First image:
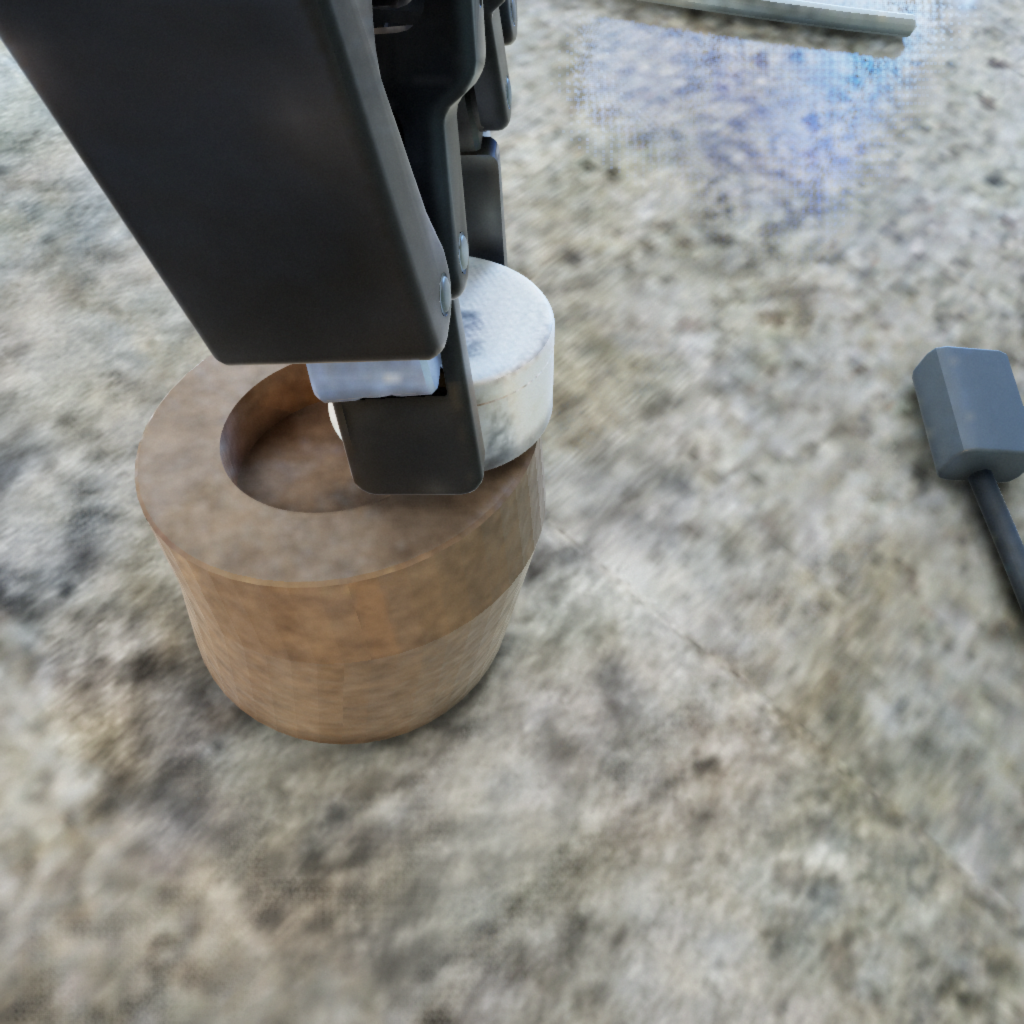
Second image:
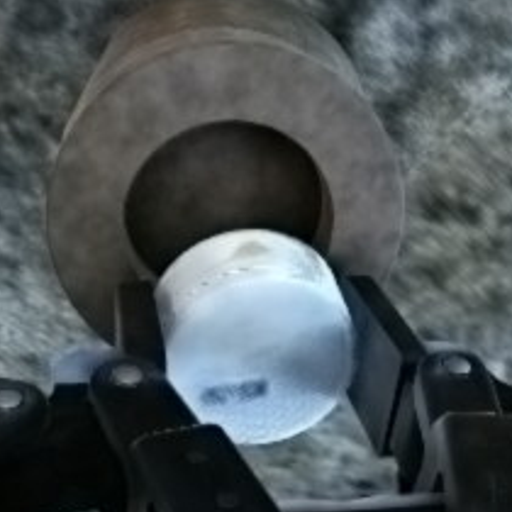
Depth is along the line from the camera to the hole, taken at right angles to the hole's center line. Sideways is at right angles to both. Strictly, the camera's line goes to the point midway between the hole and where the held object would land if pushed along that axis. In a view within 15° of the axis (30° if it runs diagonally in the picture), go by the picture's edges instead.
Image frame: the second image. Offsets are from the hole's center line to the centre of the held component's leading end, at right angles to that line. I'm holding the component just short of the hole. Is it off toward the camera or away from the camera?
It's off away from the camera.
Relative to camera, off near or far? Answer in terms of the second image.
Far
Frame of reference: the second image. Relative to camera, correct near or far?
Near
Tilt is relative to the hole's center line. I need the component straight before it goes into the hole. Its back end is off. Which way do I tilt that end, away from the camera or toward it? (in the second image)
Toward the camera.
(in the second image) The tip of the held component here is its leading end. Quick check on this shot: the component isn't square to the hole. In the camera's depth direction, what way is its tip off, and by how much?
Toward the camera, 6°
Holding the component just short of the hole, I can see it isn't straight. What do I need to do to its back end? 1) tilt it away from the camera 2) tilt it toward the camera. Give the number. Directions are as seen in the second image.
2
